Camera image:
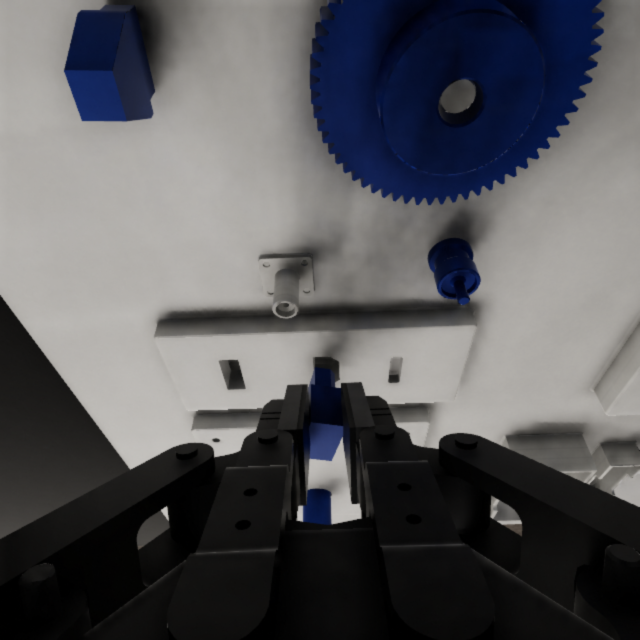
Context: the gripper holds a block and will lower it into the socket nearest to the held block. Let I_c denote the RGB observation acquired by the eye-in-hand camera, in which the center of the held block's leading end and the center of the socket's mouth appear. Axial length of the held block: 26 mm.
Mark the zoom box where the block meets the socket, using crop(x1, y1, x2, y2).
crop(240, 310, 400, 470)
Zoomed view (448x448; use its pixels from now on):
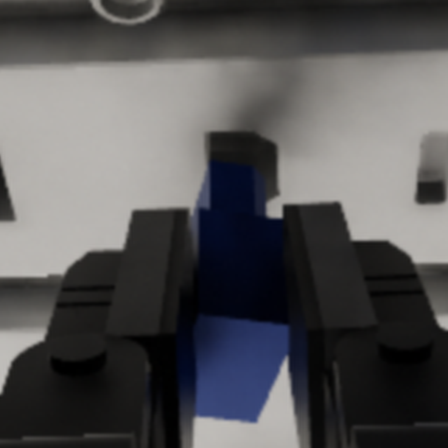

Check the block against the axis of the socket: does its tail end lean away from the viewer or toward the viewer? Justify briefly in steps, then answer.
If it were straight, the block would be seen about 55° from end-on
It's seen about 50° from end-on
Its tail end leans 55 - 50 = 5° toward the viewer, so its leading end points away from the viewer
Answer: Toward

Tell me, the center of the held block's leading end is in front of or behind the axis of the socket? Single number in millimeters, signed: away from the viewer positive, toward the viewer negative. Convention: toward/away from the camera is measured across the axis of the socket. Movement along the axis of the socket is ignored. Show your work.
Leading end at (225, 204), socket at (242, 172)
Gap along the axis ≈ 7.6 mm
Pushed straight in, it lands at (224, 159)
Its miss has a component of 13.6 px toward the viewer
Scale that way ≈ 4.33 px/mm
Offset = 13.6 / 4.33 = 3.1 mm
Answer: -3.1
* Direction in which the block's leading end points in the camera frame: [-0.02, -0.67, 0.74]
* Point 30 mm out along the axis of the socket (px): (248, 365)
